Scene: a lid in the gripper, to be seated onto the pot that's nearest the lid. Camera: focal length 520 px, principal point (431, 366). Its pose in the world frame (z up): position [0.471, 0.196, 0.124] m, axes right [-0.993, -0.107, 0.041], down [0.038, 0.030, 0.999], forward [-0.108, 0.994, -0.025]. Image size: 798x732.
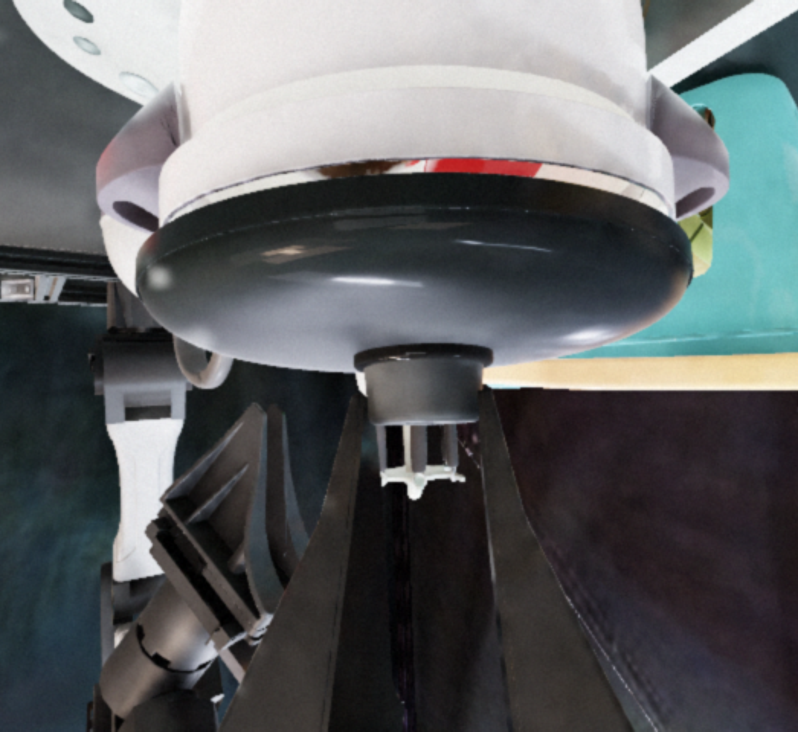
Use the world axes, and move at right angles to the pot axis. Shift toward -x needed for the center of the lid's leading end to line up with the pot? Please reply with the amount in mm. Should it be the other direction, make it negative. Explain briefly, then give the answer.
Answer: Move to the right ≈ 1.1 mm, along [-1.00, -0.09, 0.00]
Move away from the viewer ≈ 5.8 mm, along [-0.09, 1.00, 0.00]
x: 1.1 × -1.0 + 5.8 × -0.09 = -1.6 mm
Answer: 1.6
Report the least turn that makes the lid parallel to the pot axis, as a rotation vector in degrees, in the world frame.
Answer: [-6, -1, 0]
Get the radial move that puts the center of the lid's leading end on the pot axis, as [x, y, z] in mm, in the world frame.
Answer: [-1.6, 5.6, 0.0]
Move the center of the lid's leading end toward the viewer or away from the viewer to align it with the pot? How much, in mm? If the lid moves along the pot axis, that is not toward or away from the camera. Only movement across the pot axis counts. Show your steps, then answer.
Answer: Leading end at (418, 291), pot at (421, 254)
Gap along the axis ≈ 10.3 mm
Pushed straight on, it lands at (416, 248)
Its miss has a component of 5.8 px toward the viewer
Scale that way ≈ 1.0 px/mm
Offset = 5.8 / 1.0 = 5.8 mm
Answer: away, 5.8 mm
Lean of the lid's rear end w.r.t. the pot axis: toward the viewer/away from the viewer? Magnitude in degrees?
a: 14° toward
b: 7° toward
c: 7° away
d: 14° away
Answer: b
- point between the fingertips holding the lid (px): (428, 400)
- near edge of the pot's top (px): (418, 151)
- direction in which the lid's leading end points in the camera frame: [-0.04, -0.99, 0.14]
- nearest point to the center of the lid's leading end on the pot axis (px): (422, 295)
